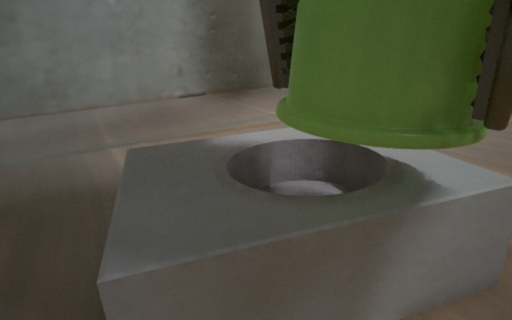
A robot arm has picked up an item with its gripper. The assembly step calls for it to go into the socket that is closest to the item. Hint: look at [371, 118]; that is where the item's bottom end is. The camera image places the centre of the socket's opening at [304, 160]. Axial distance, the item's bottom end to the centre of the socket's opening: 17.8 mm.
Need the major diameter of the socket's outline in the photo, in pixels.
163
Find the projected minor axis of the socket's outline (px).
57
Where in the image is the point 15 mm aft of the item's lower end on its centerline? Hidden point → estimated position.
[380, 58]
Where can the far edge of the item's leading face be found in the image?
[364, 101]
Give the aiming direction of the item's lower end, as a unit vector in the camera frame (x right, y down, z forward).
[-0.02, 0.93, 0.36]
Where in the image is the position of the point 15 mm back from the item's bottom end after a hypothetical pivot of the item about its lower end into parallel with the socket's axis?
[375, 58]
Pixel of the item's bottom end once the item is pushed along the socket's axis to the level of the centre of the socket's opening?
[366, 180]
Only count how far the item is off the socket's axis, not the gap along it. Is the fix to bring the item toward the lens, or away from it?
Away from the lens, 15 mm.
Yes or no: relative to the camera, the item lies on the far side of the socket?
No
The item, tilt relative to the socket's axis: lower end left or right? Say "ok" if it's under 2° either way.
left
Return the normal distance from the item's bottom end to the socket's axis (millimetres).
24
